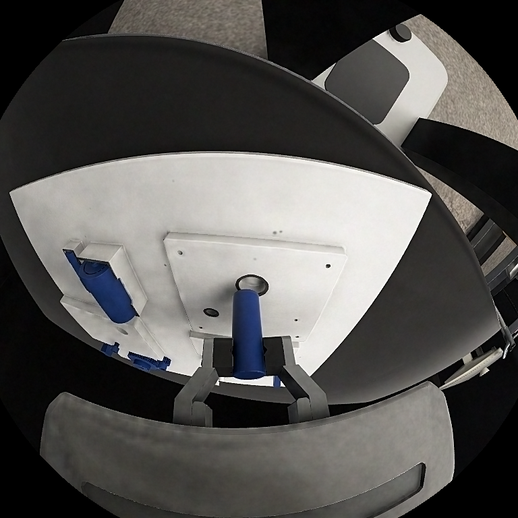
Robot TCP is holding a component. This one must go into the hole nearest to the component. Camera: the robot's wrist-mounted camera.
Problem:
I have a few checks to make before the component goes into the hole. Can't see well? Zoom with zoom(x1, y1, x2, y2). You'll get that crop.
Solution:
zoom(150, 250, 330, 430)
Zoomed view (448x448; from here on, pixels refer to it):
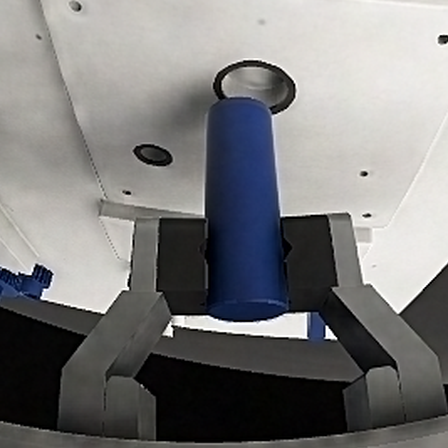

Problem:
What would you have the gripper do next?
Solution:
Swing the component's back end 7° to the left, pivoting on its leading end. Shift the component 3 mm to the right and 2 mm further from the camera. Then slide it straight in.
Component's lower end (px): [238, 115]
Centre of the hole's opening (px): [254, 89]
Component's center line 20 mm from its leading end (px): [241, 185]
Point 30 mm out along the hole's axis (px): [243, 187]
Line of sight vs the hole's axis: 49°
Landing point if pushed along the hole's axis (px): [243, 84]
